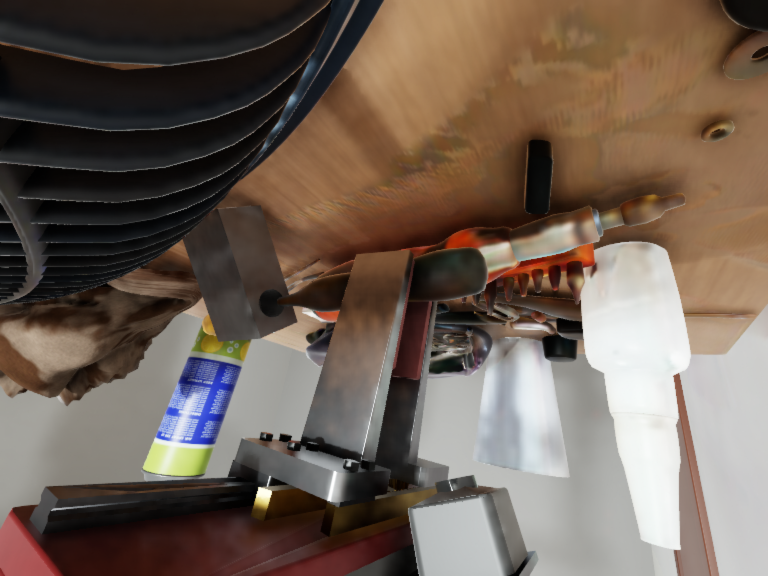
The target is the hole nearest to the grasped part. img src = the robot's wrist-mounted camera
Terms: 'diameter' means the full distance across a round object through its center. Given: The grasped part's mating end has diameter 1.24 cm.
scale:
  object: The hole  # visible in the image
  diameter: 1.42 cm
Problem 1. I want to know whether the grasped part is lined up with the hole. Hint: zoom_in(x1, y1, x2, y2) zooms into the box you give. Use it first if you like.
zoom_in(220, 200, 360, 340)
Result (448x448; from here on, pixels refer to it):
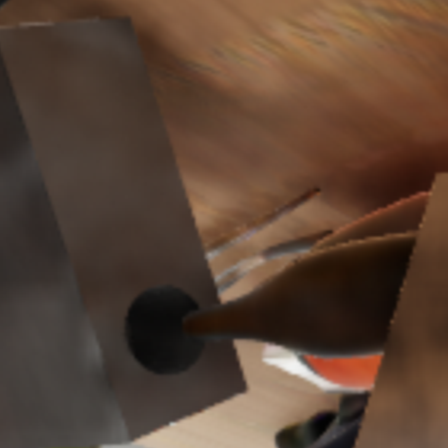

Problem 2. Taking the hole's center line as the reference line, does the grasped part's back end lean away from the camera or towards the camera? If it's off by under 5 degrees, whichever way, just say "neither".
Away

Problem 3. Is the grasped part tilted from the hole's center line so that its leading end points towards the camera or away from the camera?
Towards

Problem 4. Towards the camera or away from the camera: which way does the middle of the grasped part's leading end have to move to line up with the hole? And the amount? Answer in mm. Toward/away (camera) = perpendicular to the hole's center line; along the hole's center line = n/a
3.9 mm towards

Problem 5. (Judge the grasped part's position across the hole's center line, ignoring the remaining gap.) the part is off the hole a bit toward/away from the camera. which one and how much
away, 3.9 mm
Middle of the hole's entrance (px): [166, 330]
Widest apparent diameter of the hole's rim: 91 px
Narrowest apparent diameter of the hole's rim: 80 px
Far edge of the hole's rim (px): [205, 322]
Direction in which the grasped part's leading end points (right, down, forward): [-0.86, 0.14, 0.48]
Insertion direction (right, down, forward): [-0.77, 0.14, 0.63]

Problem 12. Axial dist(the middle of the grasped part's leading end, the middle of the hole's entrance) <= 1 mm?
Yes
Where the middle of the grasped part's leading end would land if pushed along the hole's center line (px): [188, 327]
